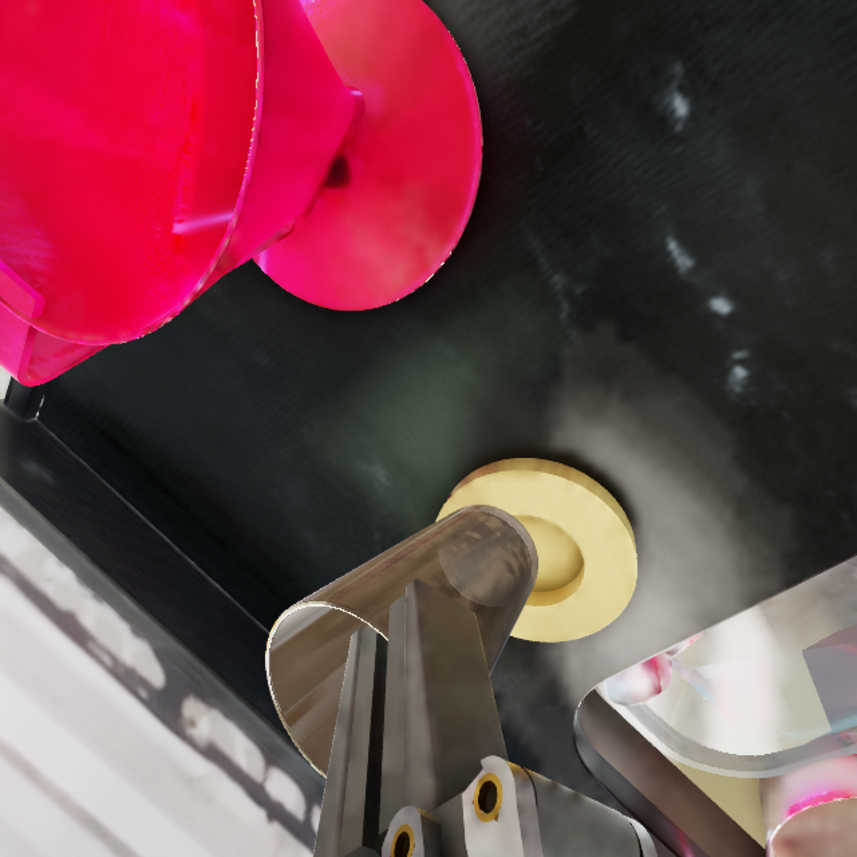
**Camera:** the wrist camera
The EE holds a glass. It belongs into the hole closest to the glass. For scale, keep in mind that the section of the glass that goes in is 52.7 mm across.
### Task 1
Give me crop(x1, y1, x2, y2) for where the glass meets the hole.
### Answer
crop(340, 410, 620, 690)
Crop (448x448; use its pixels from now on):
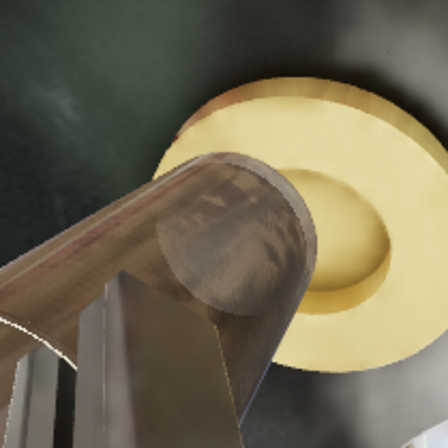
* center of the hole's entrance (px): (300,243)
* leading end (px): (237,230)
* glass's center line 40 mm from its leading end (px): (179,291)
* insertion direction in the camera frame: [0.31, -0.36, 0.88]
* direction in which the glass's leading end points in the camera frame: [0.48, -0.18, 0.86]
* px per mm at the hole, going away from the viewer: 2.6
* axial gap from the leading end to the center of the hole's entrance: 9 mm
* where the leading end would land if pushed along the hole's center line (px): (242,214)
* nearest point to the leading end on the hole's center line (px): (297,260)
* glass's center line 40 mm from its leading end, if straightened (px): (205,319)

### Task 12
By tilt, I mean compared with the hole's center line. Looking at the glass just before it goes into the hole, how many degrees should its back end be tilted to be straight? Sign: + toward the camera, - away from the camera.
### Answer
-7°

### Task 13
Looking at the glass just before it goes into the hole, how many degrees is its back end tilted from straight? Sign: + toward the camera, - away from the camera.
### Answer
+7°

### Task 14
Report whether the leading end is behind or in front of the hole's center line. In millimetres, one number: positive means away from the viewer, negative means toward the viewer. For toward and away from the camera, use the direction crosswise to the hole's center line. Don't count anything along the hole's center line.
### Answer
-4

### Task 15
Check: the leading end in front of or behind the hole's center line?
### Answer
in front

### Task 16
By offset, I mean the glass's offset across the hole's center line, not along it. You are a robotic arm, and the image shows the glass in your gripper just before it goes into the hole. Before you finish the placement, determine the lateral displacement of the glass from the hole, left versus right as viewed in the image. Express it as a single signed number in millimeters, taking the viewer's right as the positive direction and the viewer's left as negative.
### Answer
-19 mm

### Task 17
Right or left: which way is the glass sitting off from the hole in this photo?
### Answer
left

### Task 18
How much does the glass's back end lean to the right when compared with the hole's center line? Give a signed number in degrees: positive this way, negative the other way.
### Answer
-12
